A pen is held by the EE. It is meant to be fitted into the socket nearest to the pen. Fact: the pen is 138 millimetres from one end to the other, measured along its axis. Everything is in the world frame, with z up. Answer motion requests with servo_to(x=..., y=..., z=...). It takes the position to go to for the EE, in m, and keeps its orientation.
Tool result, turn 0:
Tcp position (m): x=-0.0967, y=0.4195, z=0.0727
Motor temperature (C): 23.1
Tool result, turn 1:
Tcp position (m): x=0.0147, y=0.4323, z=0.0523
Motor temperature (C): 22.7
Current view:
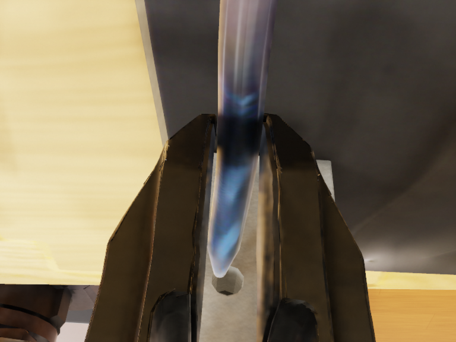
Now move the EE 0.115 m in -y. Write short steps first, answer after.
Now at x=0.0147, y=0.4323, z=0.0523
Move by x=0.0000, y=-0.1150, z=0.0000
x: 0.0147 + 0.0000 = 0.0147
y: 0.4323 - 0.1150 = 0.3173
z: 0.0523 + 0.0000 = 0.0523
=> servo_to(x=0.0147, y=0.3173, z=0.0523)
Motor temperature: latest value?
22.7 C
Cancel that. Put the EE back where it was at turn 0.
servo_to(x=-0.0967, y=0.4195, z=0.0727)
